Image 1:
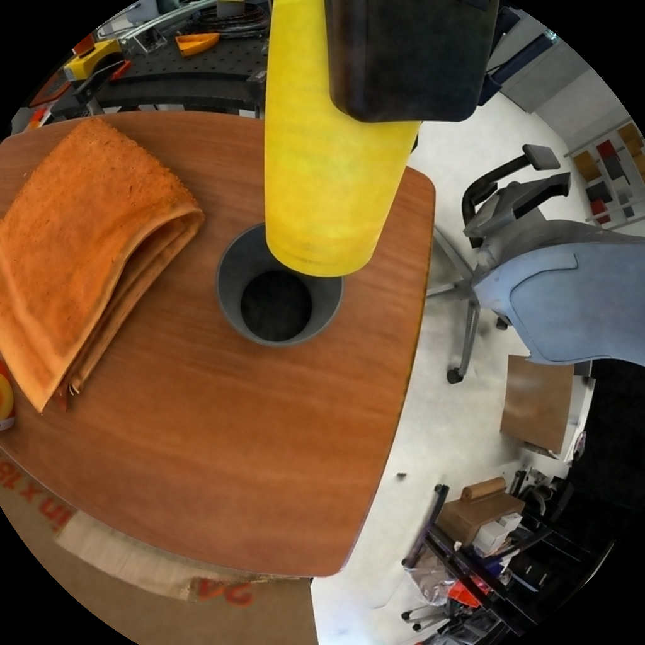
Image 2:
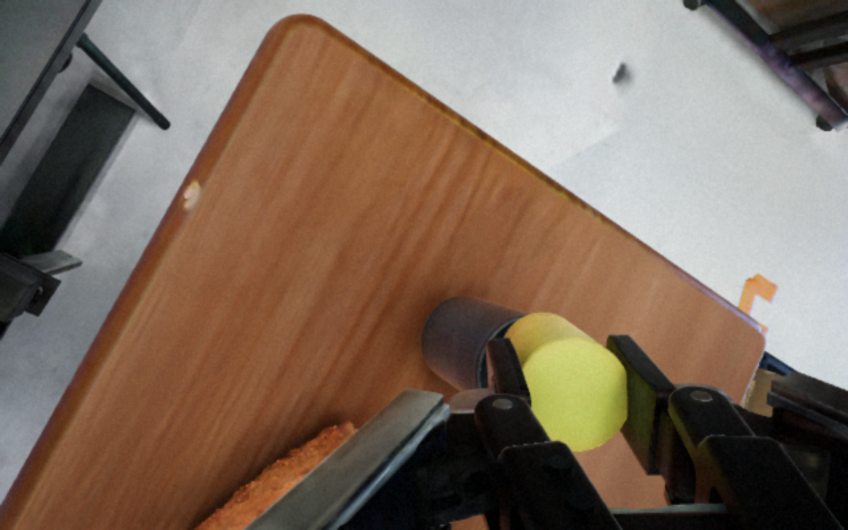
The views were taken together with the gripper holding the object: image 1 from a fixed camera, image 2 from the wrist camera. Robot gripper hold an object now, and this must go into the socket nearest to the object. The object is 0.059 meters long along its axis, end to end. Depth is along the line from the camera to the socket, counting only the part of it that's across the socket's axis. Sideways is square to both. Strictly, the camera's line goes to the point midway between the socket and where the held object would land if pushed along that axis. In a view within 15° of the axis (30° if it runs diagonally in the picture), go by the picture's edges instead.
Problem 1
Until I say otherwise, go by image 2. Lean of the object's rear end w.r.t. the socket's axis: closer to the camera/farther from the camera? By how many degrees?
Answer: 25° closer
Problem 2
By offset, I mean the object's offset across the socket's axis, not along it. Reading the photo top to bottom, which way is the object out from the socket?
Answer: Toward the top
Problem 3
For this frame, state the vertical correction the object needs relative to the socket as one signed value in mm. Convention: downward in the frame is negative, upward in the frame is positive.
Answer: -8.1 mm
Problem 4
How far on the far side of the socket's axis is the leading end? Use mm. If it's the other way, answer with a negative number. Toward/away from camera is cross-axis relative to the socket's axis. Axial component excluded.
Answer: -9.9
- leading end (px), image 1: (320, 236)
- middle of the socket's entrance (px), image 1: (280, 279)
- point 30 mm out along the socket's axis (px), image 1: (286, 247)
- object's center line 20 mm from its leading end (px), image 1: (332, 171)
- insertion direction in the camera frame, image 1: [-0.20, 0.07, 0.98]
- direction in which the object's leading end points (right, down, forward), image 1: [-0.13, 0.50, 0.86]
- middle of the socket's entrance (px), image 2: (526, 369)
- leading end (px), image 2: (541, 352)
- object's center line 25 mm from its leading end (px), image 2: (552, 367)
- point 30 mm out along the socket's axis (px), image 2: (572, 391)
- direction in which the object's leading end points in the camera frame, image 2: [0.07, -0.03, 1.00]
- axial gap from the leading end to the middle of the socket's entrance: 18.5 mm
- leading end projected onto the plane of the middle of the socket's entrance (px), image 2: (515, 342)
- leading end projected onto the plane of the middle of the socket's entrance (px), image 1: (310, 257)
